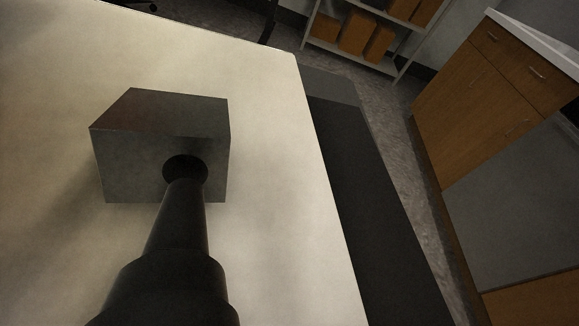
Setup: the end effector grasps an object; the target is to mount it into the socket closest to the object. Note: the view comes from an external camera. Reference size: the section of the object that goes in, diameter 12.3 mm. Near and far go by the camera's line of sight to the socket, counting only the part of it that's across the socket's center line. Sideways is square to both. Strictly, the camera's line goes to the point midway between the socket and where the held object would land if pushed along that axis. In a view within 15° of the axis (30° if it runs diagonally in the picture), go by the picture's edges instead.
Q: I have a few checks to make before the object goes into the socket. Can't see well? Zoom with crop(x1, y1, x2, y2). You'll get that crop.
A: crop(90, 120, 270, 300)
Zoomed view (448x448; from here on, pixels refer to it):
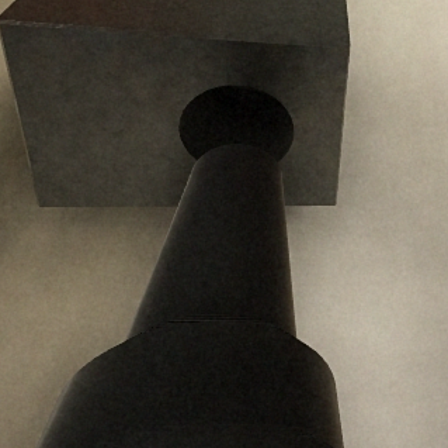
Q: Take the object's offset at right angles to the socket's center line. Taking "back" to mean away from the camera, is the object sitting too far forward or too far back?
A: too far back
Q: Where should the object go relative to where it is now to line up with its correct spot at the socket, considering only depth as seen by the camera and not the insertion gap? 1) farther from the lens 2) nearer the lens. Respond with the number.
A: 2
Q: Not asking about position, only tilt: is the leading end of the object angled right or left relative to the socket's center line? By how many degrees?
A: left, 1 degree
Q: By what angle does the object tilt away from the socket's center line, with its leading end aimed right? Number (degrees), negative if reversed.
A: -1
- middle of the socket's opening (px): (238, 131)
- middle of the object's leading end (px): (237, 178)
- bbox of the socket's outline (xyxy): [178, 85, 294, 174]
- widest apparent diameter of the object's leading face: 93 px
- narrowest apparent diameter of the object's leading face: 68 px
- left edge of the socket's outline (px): (178, 123)
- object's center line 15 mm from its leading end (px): (224, 272)
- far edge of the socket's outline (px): (230, 173)
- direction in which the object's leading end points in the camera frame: [-0.26, -0.53, 0.81]
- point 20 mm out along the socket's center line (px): (216, 244)
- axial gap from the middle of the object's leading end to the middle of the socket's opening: 7 mm
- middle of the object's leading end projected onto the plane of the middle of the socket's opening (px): (243, 142)
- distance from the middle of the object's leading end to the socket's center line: 2 mm
